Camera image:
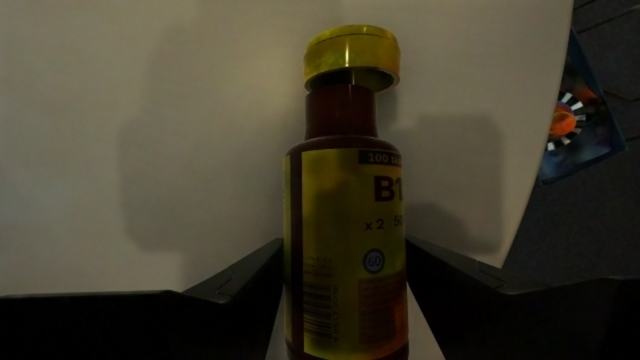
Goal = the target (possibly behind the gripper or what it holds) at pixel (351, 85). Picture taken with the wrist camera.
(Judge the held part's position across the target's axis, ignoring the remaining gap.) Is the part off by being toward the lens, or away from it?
Away from the lens, 3.4 mm.

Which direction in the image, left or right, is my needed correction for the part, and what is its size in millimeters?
Right, 4.9 mm

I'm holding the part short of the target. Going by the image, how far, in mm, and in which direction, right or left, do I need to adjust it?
4.9 mm, right

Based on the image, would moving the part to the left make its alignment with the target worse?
Yes

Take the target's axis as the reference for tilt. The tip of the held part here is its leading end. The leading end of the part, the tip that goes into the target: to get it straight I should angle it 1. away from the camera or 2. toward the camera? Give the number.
2

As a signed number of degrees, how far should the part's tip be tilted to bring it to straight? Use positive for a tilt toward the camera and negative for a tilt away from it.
+7°

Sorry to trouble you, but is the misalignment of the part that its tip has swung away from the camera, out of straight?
Yes
